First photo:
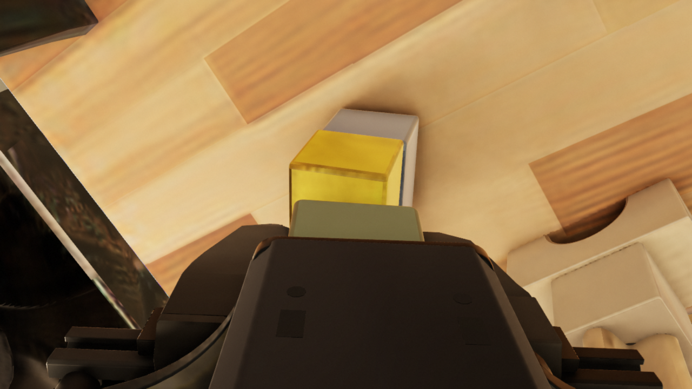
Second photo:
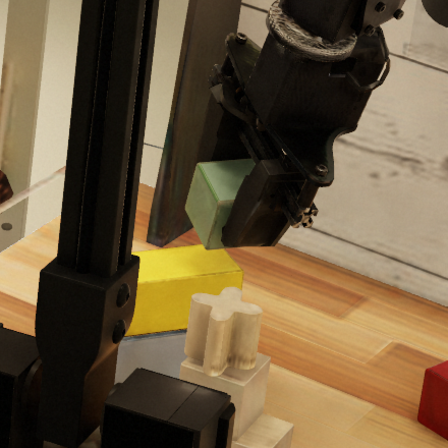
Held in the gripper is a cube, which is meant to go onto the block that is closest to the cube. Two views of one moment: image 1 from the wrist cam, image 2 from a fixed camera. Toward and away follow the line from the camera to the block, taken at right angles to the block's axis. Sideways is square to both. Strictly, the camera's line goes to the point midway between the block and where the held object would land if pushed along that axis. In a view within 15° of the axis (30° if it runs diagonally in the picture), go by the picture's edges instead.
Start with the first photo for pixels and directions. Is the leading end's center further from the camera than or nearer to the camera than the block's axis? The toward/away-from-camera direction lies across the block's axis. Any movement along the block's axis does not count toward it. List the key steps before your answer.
The first photo: leading end at [351, 252], block at [333, 262]
The second photo: leading end at [223, 227], block at [172, 262]
Let g be the gap along the axis, d the offset away from the first photo's camera, and s the offset to the right in the first photo
s ≈ 3.2 mm
In the first photo it looks -4.2 mm out along the axis: 0.59 g + 0.81 d - 0.01 s = -4.2
In the second photo it looks 18.5 mm out along the axis: 0.88 g - 0.06 d - 0.47 s = 18.5
Solving: g = 21.3 mm, d = -20.7 mm
Answer: Nearer
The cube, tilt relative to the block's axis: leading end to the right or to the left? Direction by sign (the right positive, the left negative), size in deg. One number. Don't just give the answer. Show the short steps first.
Leading end at [351, 252]
10 mm back along its center line: [352, 276]
If it were straight, that would be at [341, 274]
The difference has a component of 10.0 px to the right
At about 4.29 px/mm, that's 10.0 / 4.29 = 2.3 mm
Its rear end leans asin(2.3 / 10) = 13° that way, so its leading end points to the left
Answer: -13
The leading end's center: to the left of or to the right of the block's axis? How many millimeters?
3.2 mm right
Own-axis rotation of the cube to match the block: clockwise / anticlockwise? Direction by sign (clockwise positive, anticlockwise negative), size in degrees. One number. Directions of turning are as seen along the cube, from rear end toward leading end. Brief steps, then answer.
Across its leading end, its midline runs from [293, 248] to [410, 256]
Matched to the block, that would run from [293, 251] to [410, 254]
So it's rolled about 2° clockwise
Answer: -2
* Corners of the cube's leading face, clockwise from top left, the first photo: [295, 196], [417, 205], [403, 303], [291, 296]
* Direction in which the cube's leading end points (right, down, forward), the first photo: [0.01, -0.46, 0.89]
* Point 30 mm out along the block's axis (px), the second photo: [180, 204]
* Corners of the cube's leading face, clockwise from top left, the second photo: [183, 208], [242, 203], [264, 246], [205, 252]
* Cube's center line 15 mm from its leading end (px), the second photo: [231, 203]
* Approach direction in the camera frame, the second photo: [-0.09, 0.88, 0.46]
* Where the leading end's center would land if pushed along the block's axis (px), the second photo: [218, 268]
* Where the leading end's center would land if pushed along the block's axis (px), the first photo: [370, 213]
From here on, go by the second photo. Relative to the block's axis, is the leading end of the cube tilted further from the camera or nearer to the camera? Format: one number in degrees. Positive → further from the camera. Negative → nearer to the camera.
+13
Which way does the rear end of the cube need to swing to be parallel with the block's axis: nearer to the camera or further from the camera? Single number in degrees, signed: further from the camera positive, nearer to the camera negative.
+13
